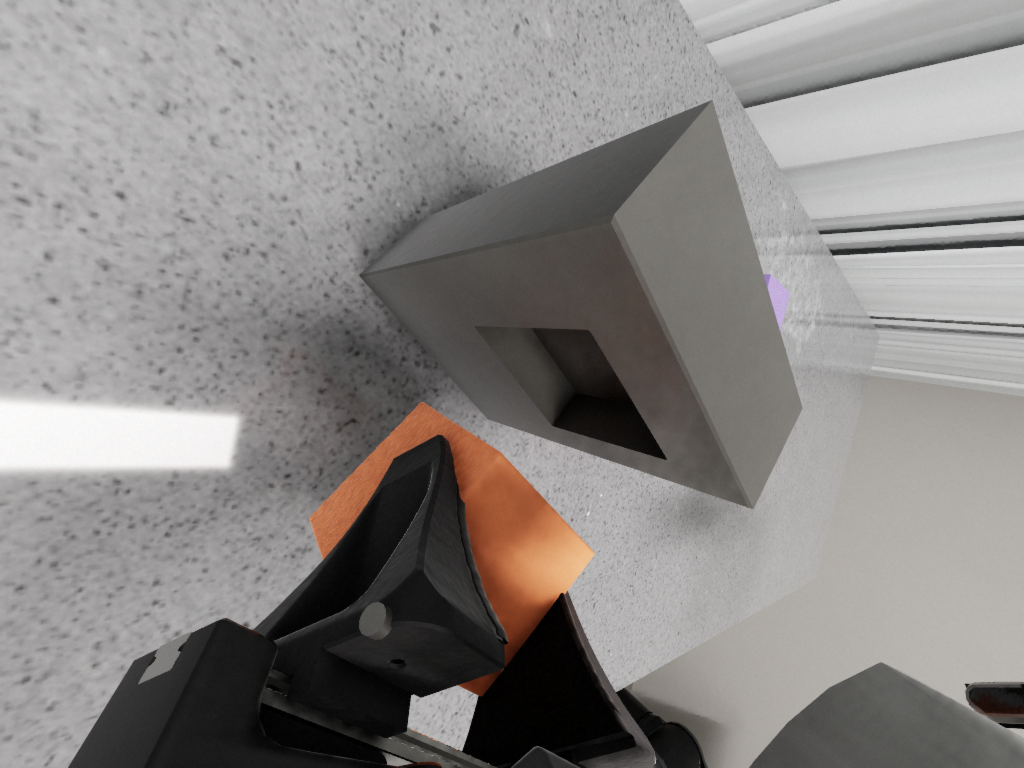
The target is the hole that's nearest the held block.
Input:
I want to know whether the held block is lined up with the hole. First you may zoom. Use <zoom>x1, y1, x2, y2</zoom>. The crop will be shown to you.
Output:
<zoom>300, 90, 780, 570</zoom>
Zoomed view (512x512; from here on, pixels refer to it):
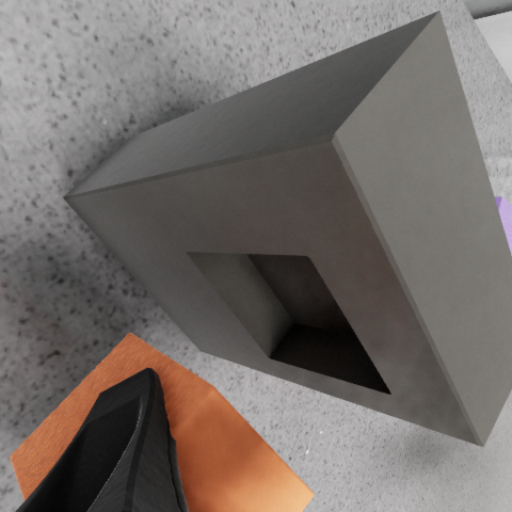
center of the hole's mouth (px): (283,320)
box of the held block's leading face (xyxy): [129, 330, 316, 494]
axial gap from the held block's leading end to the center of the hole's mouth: 38.2 mm
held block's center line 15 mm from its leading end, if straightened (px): (191,443)
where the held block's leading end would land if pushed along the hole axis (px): (278,327)

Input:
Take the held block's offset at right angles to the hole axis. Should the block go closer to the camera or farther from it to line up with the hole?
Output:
Closer

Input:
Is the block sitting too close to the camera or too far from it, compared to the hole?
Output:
Too far

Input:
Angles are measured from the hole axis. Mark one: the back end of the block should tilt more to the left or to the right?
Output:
right

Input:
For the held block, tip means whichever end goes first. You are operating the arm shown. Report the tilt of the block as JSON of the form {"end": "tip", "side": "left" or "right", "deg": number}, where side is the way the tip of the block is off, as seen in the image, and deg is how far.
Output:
{"end": "tip", "side": "right", "deg": 4}

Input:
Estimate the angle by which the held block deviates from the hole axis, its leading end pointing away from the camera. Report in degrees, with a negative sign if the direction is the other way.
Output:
-5

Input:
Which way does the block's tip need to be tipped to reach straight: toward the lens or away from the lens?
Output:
Away from the lens, by 5°.

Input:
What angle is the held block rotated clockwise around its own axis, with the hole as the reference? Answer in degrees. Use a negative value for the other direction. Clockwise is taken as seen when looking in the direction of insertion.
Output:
0
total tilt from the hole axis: 6°
